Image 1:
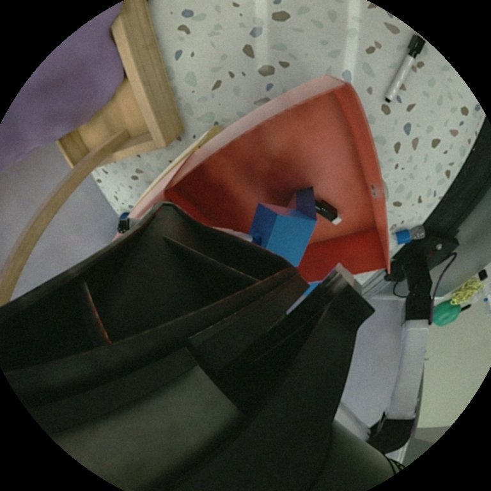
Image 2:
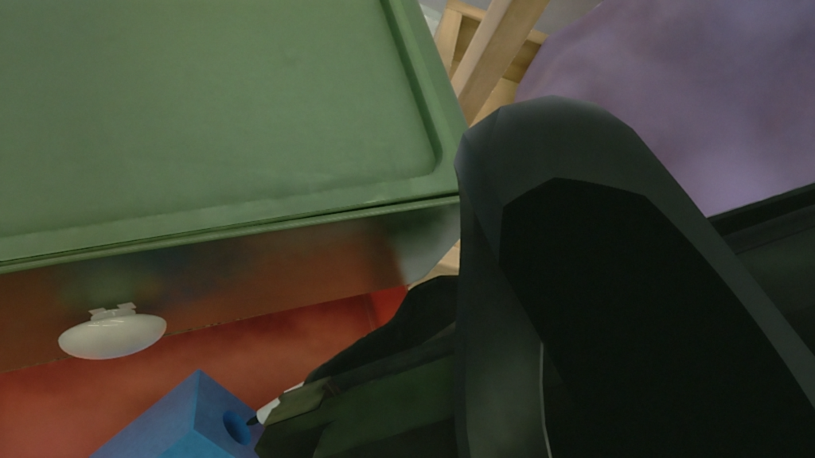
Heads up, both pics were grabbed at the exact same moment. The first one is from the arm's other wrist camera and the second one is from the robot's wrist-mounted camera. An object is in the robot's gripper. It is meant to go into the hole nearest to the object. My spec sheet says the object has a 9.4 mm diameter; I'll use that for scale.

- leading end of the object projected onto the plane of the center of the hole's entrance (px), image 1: (257, 239)
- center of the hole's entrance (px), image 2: (237, 427)
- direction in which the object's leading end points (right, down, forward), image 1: [0.71, 0.04, 0.70]
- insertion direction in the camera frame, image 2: [-0.78, 0.63, -0.03]
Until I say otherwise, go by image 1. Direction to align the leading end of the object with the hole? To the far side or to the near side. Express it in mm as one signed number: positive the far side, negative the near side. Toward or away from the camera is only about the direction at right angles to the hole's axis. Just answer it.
0.1
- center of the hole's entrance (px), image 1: (257, 241)
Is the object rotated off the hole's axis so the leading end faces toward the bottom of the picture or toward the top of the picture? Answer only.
down
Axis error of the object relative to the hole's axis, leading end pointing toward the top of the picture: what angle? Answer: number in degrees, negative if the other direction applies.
-2
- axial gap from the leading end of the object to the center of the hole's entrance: 2.2 mm
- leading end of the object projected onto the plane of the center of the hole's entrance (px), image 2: (241, 428)
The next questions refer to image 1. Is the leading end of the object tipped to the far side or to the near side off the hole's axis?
far side
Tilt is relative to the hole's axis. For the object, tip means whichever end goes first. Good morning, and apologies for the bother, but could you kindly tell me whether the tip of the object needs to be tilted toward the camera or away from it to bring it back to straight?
Toward
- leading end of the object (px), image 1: (254, 238)
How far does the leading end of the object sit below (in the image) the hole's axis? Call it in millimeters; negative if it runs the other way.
-1.9
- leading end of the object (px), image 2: (247, 424)
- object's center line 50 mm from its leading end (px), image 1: (196, 233)
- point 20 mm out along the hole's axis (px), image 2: (289, 385)
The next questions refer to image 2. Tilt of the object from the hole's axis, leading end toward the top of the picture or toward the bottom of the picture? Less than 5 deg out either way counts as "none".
up
